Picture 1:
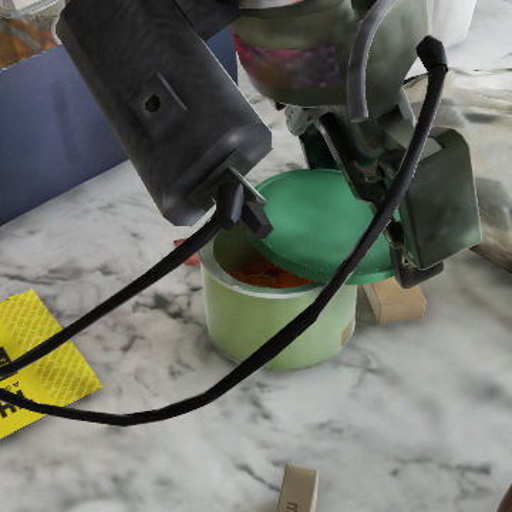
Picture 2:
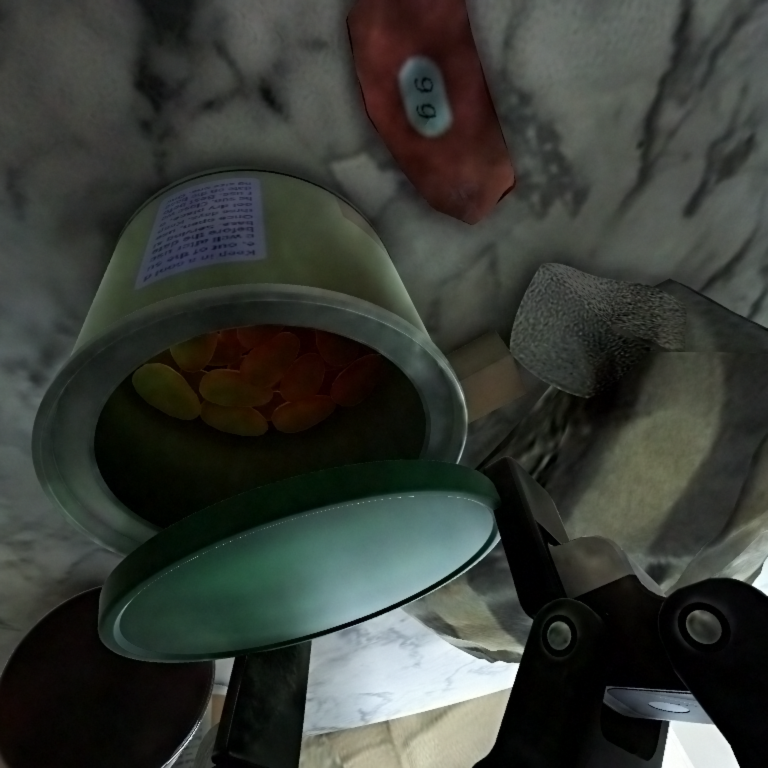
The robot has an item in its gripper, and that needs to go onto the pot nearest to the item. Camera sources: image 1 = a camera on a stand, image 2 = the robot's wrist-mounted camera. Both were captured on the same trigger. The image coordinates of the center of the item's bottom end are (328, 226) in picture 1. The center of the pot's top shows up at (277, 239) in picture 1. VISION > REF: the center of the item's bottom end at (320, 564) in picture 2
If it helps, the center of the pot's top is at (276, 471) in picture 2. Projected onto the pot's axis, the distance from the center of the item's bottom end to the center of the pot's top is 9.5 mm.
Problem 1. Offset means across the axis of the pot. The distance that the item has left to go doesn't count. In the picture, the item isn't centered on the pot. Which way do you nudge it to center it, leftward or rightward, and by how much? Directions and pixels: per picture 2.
Leftward, 7.1 mm
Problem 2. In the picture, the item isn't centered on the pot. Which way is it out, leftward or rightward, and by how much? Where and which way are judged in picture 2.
Rightward, 7.1 mm
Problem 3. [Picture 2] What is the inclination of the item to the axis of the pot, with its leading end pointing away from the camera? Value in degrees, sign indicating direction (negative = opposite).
-9.4
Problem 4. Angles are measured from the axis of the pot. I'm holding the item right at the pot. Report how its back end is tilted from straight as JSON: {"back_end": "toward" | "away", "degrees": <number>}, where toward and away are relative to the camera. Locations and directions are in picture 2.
{"back_end": "away", "degrees": 9.4}
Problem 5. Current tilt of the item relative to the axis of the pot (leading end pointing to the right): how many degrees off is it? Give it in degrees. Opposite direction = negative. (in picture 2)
-4.4
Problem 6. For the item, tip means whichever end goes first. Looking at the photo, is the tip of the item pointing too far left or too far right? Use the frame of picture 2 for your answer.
It's pointing too far left.
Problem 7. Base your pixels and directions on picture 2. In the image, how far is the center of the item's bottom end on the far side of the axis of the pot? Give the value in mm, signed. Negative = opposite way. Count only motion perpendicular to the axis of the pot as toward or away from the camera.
+24.6
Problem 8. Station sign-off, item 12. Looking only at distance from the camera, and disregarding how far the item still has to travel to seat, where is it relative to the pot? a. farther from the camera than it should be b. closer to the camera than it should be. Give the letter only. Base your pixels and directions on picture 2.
a
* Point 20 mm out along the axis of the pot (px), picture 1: (277, 210)
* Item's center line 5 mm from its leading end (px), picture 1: (330, 219)
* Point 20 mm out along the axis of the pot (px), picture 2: (283, 556)
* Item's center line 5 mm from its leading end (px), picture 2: (324, 585)
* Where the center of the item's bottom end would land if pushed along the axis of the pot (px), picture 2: (315, 529)
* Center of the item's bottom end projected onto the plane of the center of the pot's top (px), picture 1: (327, 240)
